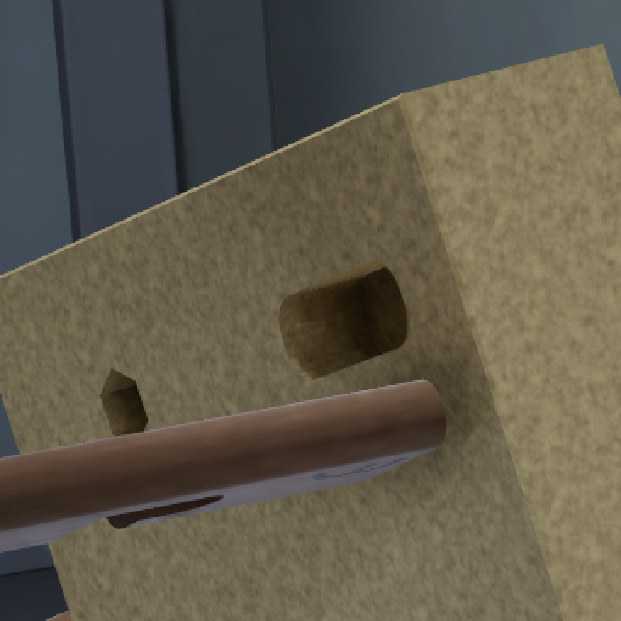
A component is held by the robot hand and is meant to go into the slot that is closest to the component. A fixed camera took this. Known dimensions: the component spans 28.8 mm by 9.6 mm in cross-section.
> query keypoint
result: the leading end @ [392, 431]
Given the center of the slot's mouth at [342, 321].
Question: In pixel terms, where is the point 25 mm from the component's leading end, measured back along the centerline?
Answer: [237, 460]

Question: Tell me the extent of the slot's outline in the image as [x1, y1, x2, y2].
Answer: [279, 261, 407, 380]

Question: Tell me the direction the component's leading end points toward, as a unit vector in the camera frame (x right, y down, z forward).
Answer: [0.81, -0.16, 0.56]

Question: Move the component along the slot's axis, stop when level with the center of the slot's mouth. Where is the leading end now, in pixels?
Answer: [428, 420]

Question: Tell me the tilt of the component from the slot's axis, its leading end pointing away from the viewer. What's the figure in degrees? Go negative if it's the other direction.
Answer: -3

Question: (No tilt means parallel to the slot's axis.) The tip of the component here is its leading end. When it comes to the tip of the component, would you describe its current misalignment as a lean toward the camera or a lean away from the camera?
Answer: Toward

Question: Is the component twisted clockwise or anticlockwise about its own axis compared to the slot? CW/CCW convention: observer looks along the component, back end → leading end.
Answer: anticlockwise

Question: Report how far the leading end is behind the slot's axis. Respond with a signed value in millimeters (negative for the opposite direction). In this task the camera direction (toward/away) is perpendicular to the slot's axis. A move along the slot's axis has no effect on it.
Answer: -13.6

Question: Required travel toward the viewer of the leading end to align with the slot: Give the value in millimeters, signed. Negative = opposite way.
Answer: -13.6

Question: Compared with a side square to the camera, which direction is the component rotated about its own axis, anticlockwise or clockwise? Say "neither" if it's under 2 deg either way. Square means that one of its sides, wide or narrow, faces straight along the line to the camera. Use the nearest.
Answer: anticlockwise

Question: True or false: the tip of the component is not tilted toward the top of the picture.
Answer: True

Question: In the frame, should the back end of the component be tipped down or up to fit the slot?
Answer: down
